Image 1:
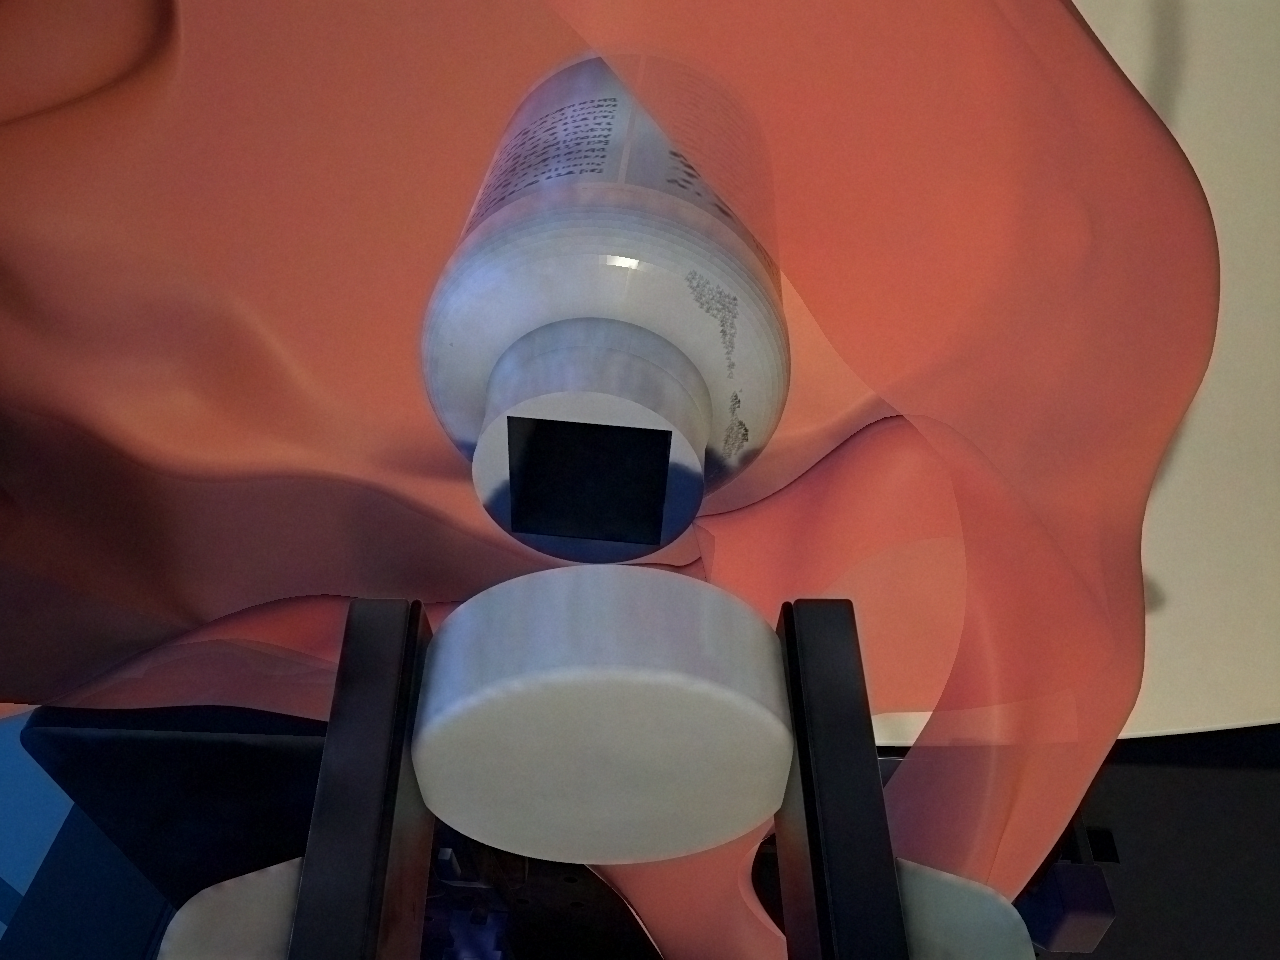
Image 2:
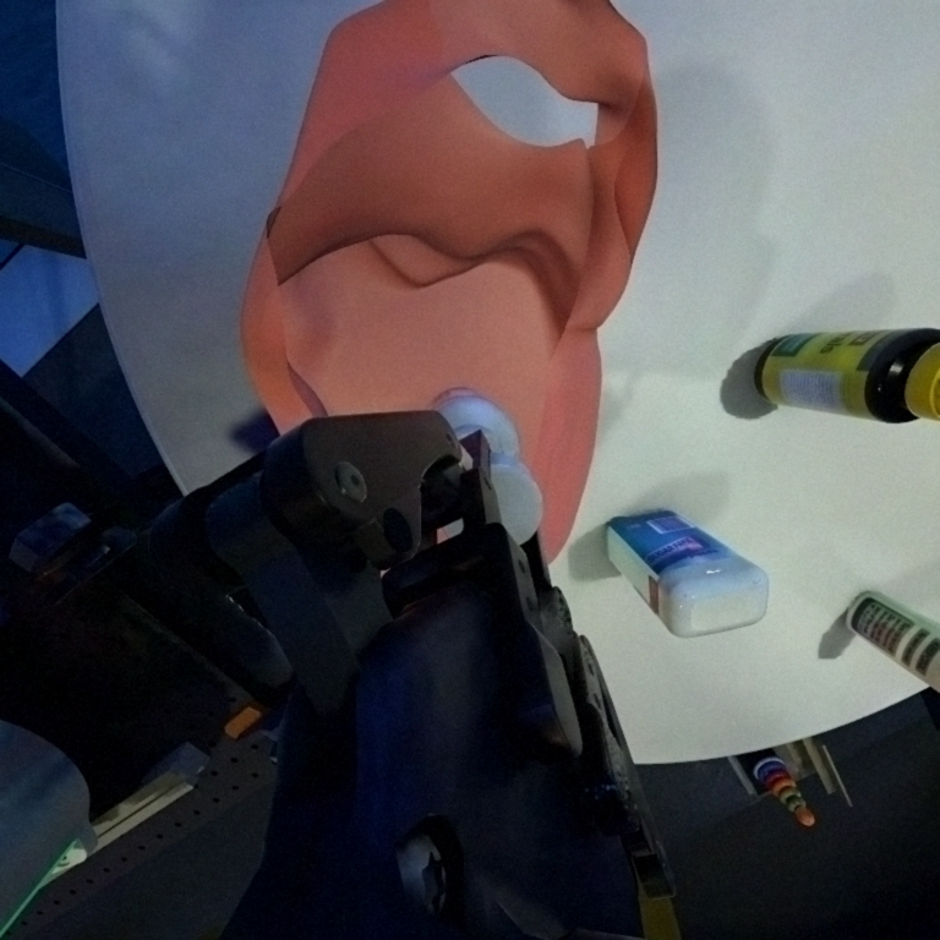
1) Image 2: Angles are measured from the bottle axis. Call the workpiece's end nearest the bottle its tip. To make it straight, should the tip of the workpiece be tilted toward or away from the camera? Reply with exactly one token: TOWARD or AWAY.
AWAY

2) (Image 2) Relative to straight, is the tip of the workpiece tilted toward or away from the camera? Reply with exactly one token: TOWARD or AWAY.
TOWARD

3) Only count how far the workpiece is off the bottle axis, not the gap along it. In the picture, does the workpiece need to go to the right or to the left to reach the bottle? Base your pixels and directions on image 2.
It needs to go to the left.

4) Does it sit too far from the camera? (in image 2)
Yes.
